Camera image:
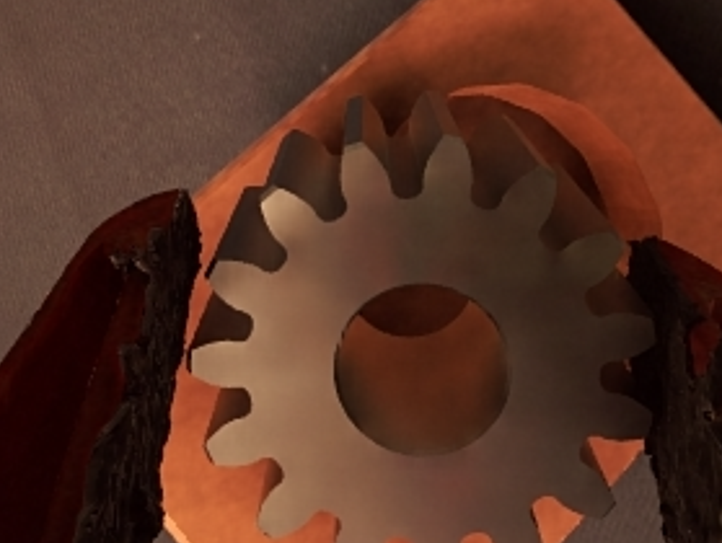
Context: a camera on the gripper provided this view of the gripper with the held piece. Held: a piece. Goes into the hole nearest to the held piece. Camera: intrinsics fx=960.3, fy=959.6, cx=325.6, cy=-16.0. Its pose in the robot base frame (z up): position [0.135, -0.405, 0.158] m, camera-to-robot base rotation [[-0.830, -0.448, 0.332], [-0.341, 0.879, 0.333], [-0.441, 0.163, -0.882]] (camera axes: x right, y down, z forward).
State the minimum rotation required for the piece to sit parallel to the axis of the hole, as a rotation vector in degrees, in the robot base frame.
[18, -6, 5]

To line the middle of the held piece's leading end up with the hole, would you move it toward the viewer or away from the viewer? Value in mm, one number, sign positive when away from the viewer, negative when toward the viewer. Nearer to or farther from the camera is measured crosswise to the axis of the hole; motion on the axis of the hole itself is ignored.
16.5

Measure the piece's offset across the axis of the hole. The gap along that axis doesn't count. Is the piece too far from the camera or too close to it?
Too close to the camera, by 16.5 mm.

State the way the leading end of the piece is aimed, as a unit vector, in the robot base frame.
[0.33, 0.27, -0.91]

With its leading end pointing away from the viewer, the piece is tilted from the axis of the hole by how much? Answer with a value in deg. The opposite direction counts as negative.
9

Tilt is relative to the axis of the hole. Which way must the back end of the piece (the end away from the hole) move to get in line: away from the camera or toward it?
Away from the camera

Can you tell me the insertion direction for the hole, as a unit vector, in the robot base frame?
[0.38, 0.56, -0.73]
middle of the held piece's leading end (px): [408, 271]
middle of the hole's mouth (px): [512, 248]
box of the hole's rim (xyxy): [350, 84, 662, 425]
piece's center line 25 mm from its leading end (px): [422, 370]
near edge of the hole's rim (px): [354, 212]
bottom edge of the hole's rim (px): [483, 423]
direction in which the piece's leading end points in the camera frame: [0.04, -0.06, 1.00]
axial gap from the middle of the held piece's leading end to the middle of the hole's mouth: 11.4 mm
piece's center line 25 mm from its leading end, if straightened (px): [483, 294]
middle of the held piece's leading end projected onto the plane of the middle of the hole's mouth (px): [384, 263]
